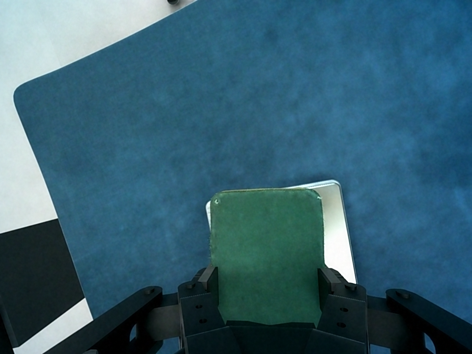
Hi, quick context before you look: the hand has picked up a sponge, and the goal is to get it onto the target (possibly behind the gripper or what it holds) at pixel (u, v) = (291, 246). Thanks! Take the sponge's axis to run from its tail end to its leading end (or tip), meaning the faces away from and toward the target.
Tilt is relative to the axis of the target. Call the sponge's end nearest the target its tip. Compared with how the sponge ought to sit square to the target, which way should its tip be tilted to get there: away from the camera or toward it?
Toward it
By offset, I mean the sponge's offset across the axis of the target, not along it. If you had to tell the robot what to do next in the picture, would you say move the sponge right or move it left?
I'd say move it right.
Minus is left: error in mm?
-22.8 mm
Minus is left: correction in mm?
22.8 mm
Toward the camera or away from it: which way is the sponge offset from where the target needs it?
Toward
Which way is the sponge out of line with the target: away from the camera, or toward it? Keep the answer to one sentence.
It is out of line toward the camera.
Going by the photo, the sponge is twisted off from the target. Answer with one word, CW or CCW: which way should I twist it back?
CCW
